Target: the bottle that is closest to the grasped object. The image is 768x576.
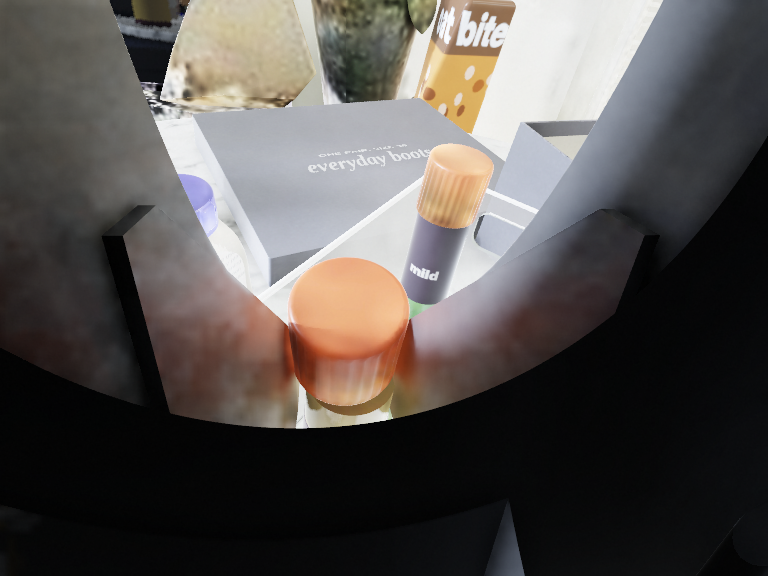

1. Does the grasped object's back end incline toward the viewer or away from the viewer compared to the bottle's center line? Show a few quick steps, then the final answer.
Lower end at (345,356)
20 mm back along its center line: (349,306)
If it were straight, that would be at (352,293)
The difference has a component of 12.7 px toward the viewer
At about 3.64 px/mm, that's 12.7 / 3.64 = 3.5 mm
Its back end leans asin(3.5 / 20) = 10° that way, so its lower end points away from the viewer
Final answer: Toward
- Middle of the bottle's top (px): (351,375)
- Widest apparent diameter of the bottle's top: 89 px
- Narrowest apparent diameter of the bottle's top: 74 px
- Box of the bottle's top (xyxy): [307, 340, 395, 415]
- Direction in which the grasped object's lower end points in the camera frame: [-0.11, 0.59, 0.80]
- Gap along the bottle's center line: 3.8 mm
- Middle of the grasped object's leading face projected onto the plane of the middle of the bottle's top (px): (343,366)
